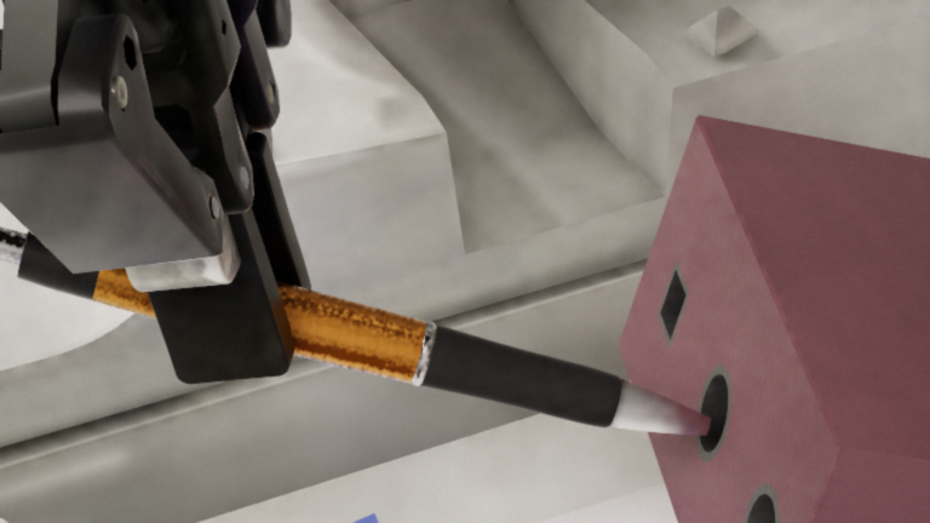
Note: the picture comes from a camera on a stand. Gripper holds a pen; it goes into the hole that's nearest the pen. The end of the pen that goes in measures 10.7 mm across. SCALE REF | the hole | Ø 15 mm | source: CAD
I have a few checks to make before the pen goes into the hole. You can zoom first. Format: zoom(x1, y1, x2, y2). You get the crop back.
zoom(440, 163, 800, 523)
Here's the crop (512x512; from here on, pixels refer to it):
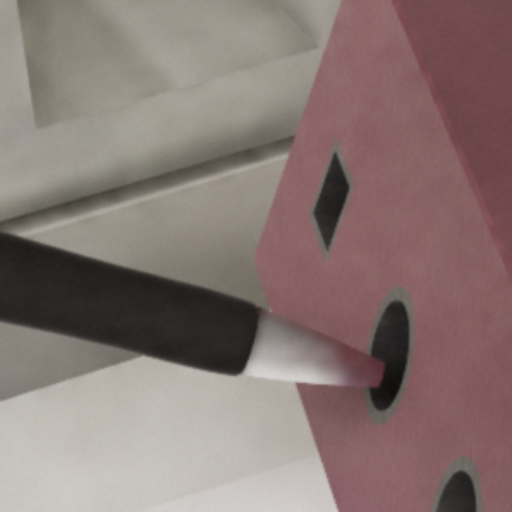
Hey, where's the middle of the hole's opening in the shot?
(389, 355)
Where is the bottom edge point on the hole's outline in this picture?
(380, 411)
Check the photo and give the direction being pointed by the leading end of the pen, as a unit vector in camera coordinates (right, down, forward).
[0.96, 0.25, 0.09]
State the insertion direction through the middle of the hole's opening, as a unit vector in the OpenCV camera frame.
[0.96, 0.16, 0.25]
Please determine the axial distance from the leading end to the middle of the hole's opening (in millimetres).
3.8 mm
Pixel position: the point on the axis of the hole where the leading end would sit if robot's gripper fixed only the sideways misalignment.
(362, 351)
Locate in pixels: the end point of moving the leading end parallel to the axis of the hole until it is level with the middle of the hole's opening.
(407, 379)
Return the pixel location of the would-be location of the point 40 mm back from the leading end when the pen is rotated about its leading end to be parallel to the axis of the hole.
(92, 328)
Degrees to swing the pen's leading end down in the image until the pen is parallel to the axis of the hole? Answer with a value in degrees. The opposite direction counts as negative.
-5
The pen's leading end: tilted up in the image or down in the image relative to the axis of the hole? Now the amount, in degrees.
down, 5°
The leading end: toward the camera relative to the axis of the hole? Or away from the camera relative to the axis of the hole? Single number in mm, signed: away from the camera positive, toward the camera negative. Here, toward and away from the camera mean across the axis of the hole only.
-9.0
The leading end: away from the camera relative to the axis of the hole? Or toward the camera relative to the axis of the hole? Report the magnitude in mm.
toward, 9.0 mm
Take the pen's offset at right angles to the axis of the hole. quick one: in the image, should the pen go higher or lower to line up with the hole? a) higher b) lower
a
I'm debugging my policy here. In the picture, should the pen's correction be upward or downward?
Upward
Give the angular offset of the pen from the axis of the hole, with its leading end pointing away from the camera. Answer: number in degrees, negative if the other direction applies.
-9
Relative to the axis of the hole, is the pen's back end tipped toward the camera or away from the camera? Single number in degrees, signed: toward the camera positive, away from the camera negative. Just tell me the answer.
-9
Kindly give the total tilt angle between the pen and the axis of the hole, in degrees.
10°
